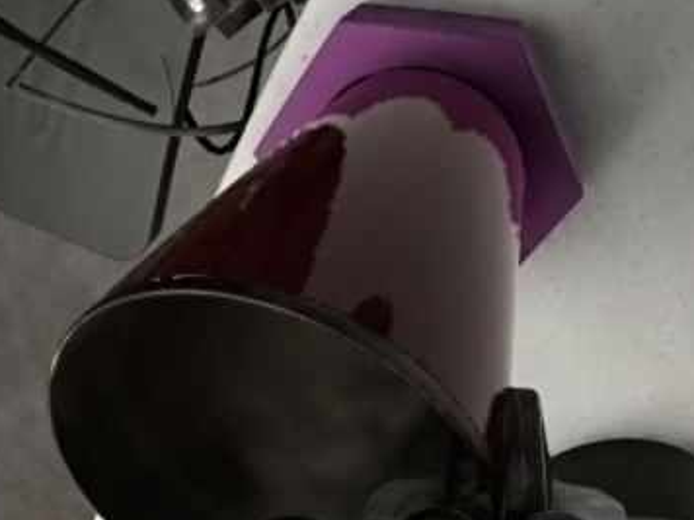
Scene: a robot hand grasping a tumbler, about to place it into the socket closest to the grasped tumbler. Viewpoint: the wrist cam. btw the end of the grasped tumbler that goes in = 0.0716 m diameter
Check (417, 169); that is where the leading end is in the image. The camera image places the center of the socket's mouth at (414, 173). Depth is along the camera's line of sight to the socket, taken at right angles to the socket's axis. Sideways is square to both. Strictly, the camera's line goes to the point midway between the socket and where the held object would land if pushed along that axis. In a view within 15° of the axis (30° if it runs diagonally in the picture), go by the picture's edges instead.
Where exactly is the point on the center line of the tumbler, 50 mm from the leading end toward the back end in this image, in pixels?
(379, 244)
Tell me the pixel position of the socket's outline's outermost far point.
(380, 261)
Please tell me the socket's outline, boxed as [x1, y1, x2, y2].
[307, 66, 525, 268]
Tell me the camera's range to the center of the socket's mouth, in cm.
25.6 cm
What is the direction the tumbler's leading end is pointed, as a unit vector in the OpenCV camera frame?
[0.15, -0.54, 0.83]
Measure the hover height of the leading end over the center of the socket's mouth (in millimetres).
4.1 mm
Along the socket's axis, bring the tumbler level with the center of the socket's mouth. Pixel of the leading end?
(419, 165)
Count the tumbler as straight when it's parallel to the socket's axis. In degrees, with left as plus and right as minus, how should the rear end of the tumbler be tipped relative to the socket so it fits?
-3°
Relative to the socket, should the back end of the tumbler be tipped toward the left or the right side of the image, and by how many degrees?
Toward the right side, 3 degrees
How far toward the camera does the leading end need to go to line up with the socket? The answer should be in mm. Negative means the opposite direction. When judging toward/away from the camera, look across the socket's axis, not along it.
-3.3
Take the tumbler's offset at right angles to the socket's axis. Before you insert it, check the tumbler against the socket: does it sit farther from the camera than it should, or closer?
Closer
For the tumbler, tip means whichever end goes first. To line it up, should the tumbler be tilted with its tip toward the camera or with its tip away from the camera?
Tilt it 3° with its tip away from the camera.
